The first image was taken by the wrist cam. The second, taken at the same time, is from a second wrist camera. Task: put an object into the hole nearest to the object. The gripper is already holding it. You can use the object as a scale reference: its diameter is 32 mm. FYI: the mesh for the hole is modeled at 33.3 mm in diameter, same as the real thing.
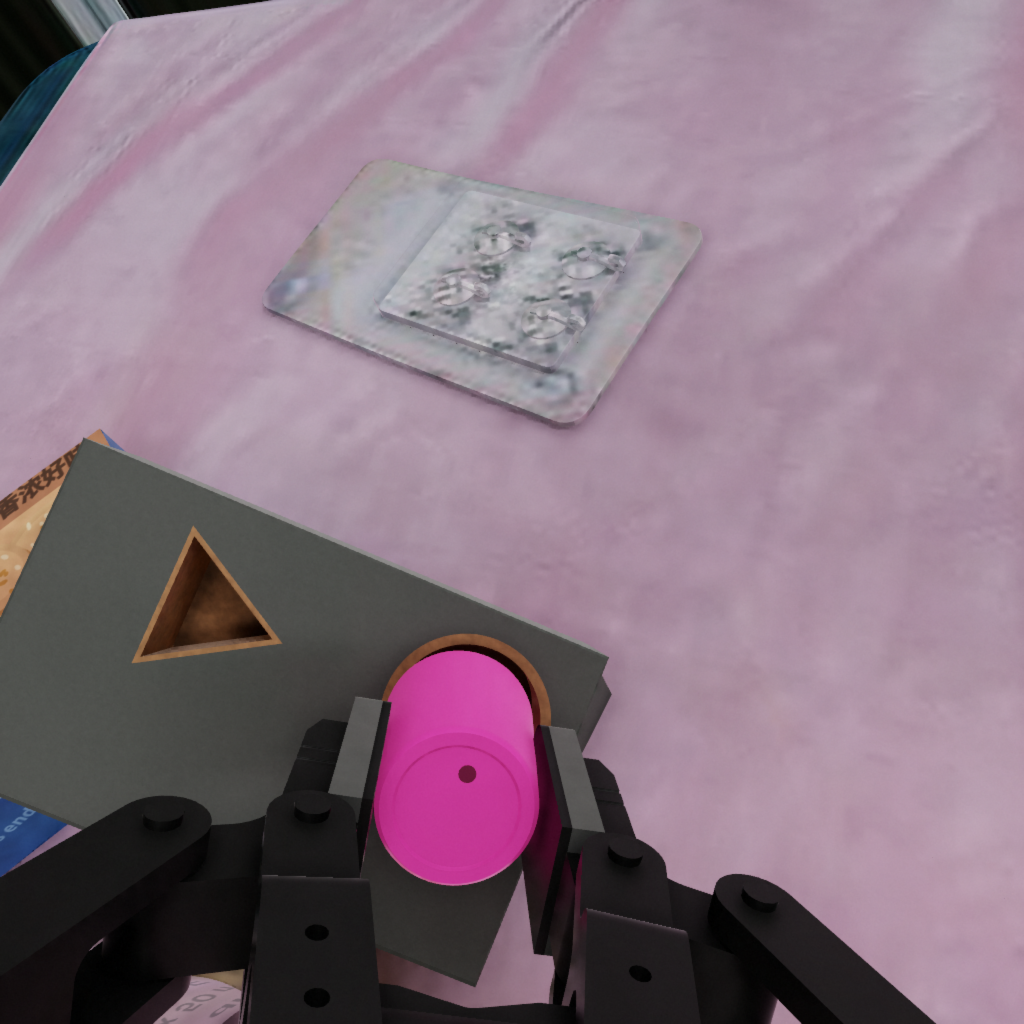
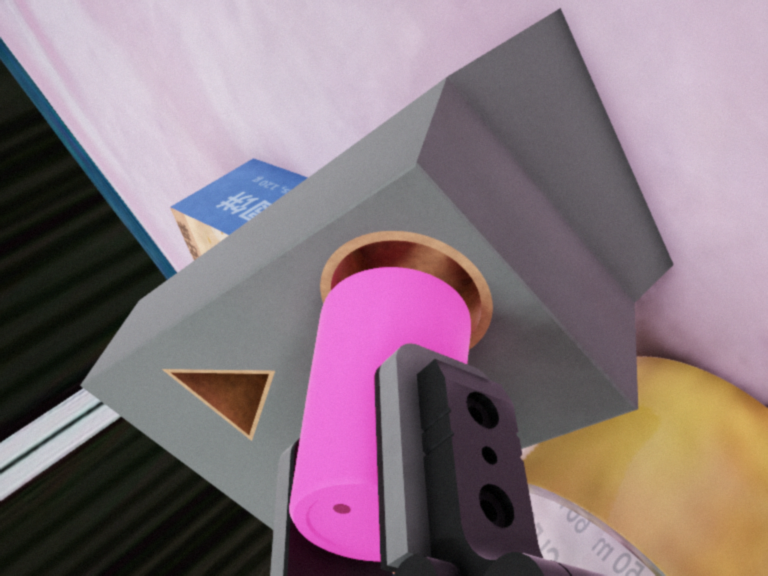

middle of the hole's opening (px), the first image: (465, 719)
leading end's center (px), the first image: (458, 722)
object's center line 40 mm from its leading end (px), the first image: (462, 794)
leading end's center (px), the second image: (395, 322)
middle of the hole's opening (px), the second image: (404, 301)
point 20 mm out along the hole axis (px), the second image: (384, 368)
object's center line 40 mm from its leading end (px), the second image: (376, 488)
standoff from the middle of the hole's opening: 5 mm
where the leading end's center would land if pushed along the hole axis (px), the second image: (400, 306)
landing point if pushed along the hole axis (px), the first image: (458, 718)

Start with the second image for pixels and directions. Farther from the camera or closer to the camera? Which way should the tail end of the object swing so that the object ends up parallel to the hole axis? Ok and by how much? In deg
closer, 1°

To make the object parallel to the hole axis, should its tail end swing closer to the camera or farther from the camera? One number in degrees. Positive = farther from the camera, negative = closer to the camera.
-1

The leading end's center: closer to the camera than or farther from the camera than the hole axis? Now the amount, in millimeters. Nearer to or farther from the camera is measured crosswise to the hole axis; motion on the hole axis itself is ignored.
farther, 2 mm

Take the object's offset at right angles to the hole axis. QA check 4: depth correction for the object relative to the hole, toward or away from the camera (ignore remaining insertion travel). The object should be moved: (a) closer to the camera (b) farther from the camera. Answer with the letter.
a

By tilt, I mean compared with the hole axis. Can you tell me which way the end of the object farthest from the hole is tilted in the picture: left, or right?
Right

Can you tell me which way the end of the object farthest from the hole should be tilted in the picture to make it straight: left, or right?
Left
